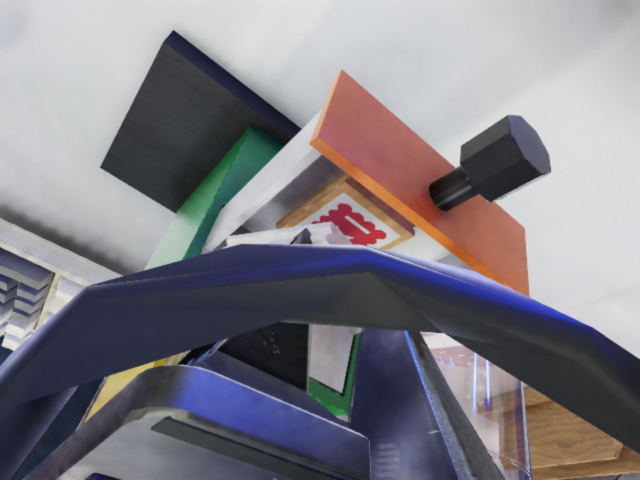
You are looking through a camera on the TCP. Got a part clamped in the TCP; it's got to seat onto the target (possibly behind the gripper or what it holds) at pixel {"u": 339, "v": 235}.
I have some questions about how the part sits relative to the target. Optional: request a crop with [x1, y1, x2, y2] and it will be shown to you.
[160, 70, 470, 380]
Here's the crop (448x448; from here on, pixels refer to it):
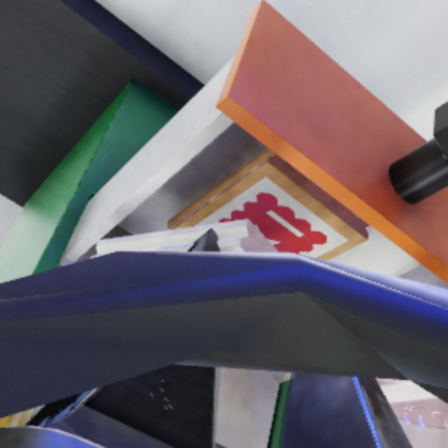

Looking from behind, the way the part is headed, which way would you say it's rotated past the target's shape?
Clockwise.

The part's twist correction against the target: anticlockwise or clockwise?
The twist correction is anticlockwise.

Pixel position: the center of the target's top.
(258, 238)

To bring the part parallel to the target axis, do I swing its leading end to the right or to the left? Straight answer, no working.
Left

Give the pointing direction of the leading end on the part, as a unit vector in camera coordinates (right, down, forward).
[0.30, -0.82, 0.48]

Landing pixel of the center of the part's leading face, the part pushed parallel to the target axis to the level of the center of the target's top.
(231, 205)

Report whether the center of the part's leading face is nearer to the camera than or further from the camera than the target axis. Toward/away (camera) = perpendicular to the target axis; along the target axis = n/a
Nearer

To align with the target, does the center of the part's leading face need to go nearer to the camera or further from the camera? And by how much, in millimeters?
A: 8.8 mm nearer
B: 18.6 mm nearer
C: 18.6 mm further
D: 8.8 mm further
D

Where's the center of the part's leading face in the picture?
(211, 272)

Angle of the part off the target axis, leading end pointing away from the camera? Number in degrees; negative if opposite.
-9

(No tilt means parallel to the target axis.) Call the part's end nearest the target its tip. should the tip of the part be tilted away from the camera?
yes

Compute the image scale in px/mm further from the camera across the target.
2.6

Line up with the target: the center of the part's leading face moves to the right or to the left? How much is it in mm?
8.2 mm right
